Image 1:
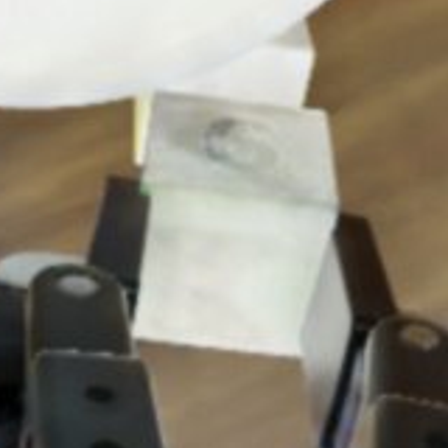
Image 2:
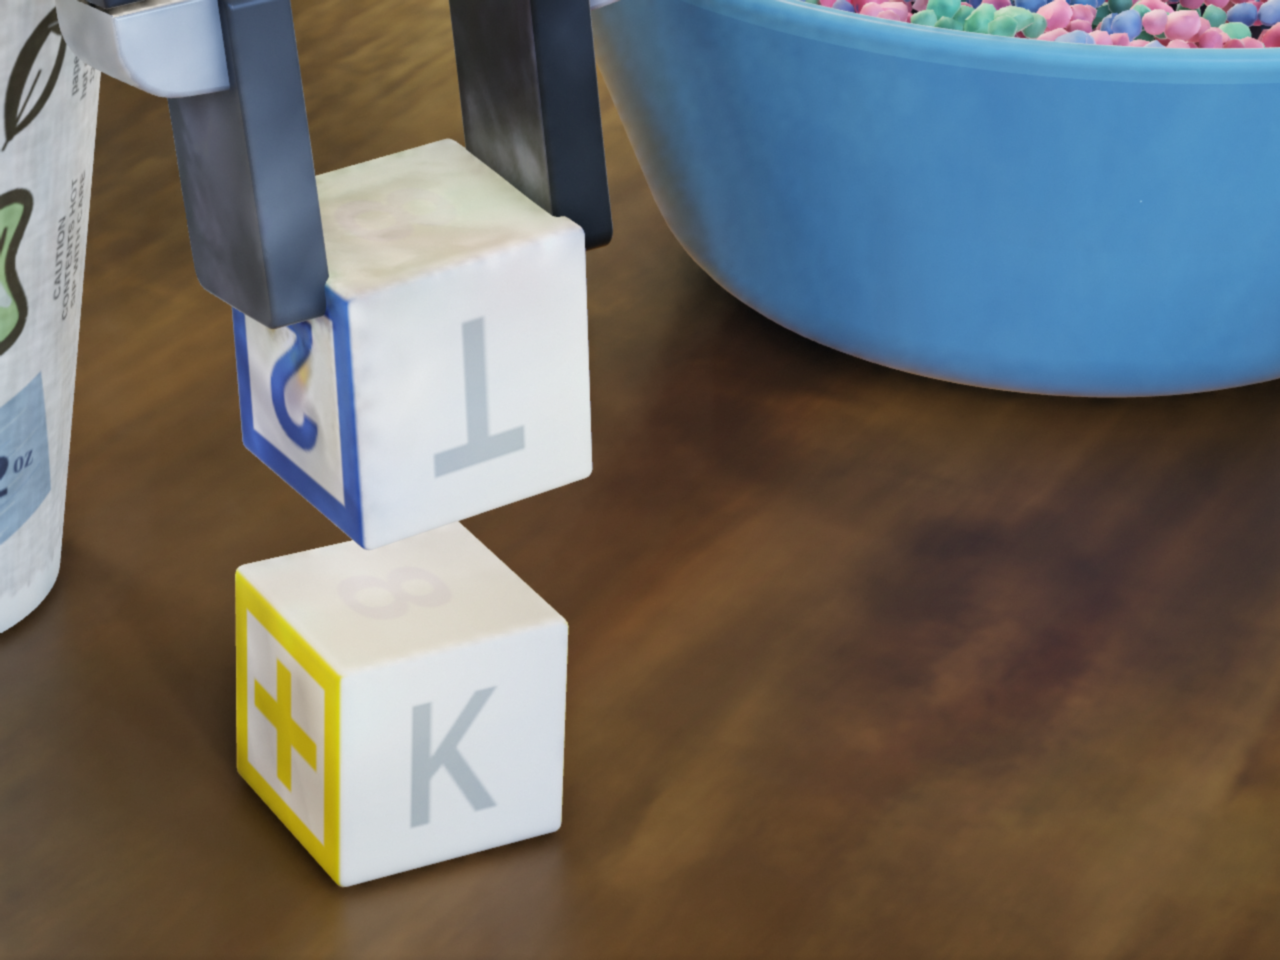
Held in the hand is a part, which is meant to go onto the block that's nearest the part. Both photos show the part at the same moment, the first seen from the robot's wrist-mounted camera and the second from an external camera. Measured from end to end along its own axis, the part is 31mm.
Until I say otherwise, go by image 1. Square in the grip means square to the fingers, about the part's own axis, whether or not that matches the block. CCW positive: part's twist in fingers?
+3°
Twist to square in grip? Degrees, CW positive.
+3°
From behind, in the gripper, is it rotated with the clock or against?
against
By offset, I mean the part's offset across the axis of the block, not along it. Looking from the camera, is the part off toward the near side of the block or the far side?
Far side
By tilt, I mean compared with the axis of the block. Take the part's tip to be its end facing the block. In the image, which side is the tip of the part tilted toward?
Right
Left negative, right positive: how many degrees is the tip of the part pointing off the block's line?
4°
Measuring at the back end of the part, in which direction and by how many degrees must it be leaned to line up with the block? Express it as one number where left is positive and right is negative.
-4°
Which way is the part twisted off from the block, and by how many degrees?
Counterclockwise, 3°
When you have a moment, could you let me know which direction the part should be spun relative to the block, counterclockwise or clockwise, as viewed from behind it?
Clockwise
